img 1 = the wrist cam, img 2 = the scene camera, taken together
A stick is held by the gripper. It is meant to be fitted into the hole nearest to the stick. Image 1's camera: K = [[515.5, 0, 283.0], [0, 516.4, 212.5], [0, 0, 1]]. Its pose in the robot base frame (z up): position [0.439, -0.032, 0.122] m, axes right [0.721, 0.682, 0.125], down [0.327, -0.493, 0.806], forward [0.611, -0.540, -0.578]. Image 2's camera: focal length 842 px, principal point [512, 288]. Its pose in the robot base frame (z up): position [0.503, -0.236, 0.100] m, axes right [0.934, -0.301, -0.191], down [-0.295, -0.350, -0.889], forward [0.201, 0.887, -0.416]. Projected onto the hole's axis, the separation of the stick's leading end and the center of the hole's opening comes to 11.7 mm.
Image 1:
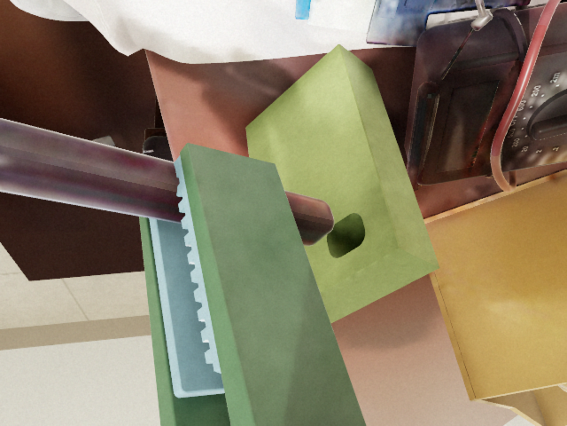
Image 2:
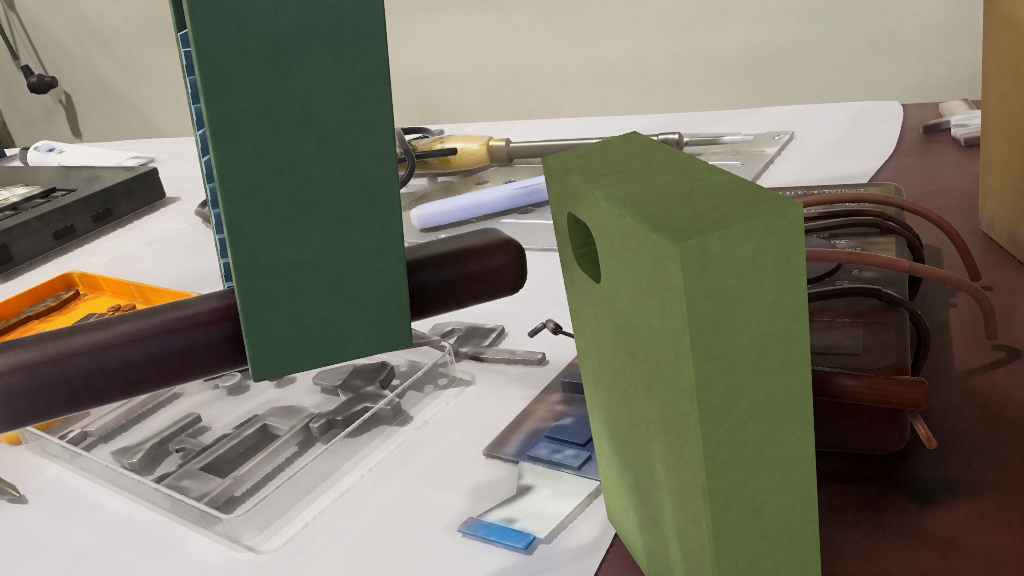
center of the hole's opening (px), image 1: [345, 235]
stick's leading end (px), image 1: [322, 225]
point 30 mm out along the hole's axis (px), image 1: [270, 200]
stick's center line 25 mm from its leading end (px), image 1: [248, 209]
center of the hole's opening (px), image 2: [583, 247]
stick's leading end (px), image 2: [517, 256]
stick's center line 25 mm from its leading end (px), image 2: [380, 291]
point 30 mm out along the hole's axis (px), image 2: [421, 298]
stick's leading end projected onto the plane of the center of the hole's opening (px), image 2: [579, 237]
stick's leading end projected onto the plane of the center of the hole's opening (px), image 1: [349, 237]

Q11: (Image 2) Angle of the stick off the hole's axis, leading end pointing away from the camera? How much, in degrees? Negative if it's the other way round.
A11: +9

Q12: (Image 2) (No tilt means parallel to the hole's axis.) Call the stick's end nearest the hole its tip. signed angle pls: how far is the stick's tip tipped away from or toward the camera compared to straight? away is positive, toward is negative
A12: +9°

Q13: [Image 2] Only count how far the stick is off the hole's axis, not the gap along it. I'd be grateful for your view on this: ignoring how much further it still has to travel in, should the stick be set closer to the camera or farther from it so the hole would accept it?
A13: closer

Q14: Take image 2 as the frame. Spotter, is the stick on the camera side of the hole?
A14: No

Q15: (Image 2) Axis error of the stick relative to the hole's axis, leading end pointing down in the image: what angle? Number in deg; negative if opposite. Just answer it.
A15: +3

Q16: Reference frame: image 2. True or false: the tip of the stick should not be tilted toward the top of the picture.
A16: False
